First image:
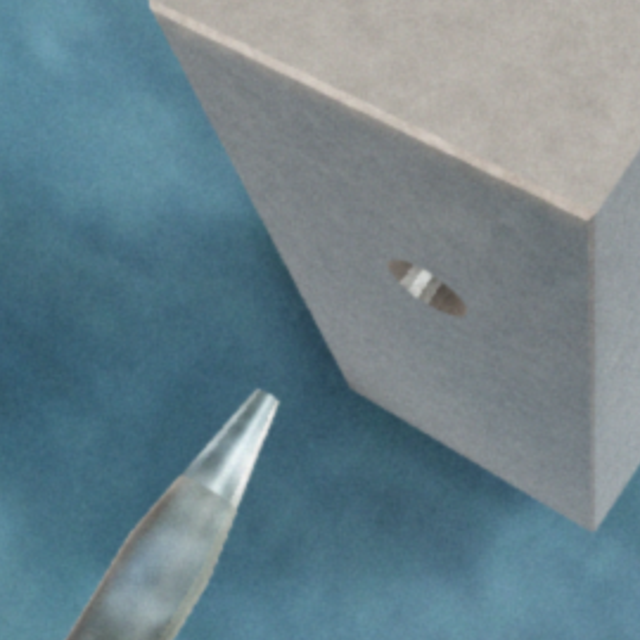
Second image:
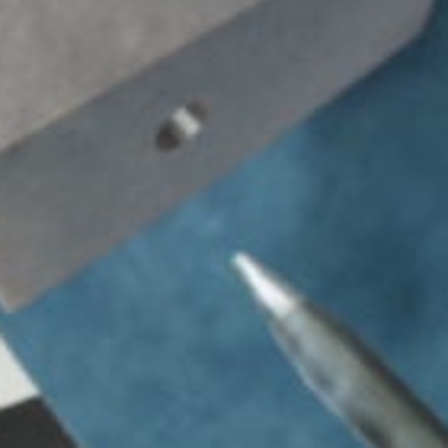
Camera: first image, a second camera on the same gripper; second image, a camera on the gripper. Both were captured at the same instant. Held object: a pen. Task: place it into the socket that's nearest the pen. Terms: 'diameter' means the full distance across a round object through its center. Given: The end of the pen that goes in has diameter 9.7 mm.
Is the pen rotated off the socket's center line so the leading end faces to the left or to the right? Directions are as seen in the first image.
Left

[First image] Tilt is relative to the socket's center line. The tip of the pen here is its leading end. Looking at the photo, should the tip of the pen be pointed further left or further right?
It should be pointed further right.

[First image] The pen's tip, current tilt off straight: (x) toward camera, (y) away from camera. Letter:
y

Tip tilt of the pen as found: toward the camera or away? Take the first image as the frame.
As found, the tip is tilted 4° away from the camera.

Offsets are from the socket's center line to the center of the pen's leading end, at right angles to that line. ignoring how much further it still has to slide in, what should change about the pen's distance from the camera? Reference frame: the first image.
make it farther

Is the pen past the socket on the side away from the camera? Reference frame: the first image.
No

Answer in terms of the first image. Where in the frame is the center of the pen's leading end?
[267, 396]

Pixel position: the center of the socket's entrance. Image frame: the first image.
[426, 288]

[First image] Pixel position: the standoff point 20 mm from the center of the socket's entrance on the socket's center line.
[327, 431]

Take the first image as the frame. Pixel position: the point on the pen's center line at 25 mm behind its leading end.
[146, 594]

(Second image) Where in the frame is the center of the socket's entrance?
[181, 127]

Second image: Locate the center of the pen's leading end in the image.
[237, 258]

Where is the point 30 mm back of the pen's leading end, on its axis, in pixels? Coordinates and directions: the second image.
[374, 402]

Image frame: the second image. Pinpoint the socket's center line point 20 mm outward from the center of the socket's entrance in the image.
[265, 216]

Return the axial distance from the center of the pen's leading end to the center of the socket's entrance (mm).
21.1 mm

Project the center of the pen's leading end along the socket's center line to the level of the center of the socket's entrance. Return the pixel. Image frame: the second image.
[152, 165]

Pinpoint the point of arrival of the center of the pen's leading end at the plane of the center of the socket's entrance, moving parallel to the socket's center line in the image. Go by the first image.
[375, 243]
